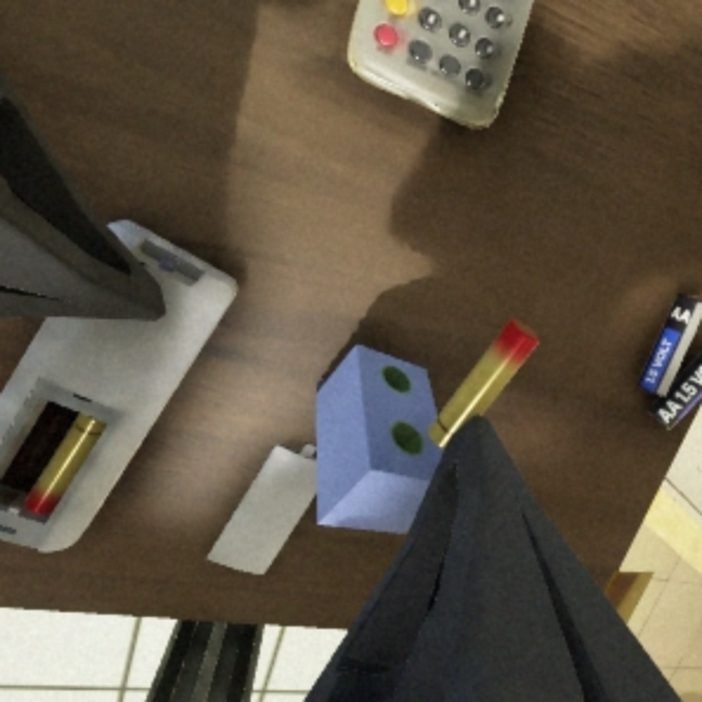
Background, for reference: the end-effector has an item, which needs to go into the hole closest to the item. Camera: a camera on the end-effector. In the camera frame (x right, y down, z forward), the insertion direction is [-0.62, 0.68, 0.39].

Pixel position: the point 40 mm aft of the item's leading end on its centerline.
[516, 341]
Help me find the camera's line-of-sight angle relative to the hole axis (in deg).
52°
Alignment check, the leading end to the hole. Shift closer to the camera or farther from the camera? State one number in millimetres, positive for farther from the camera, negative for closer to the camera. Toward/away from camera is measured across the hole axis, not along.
3.7
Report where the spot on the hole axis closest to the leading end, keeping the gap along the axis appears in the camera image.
[427, 417]
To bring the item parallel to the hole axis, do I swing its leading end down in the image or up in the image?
up
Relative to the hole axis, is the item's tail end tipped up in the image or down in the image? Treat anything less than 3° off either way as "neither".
up
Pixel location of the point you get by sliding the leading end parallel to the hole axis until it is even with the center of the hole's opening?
[419, 461]
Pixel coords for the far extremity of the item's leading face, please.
[445, 435]
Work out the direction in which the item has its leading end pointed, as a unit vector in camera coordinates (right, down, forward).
[-0.56, 0.78, 0.27]
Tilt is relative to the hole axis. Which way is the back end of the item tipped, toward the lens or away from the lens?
Away from the lens
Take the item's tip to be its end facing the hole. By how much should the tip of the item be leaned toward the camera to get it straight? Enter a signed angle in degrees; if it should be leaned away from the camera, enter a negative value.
-6°
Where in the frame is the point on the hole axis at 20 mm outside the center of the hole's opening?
[444, 400]
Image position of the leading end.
[440, 441]
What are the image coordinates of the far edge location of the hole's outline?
[415, 430]
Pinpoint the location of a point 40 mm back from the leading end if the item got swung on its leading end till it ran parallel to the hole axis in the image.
[527, 357]
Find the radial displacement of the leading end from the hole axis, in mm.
8.7 mm
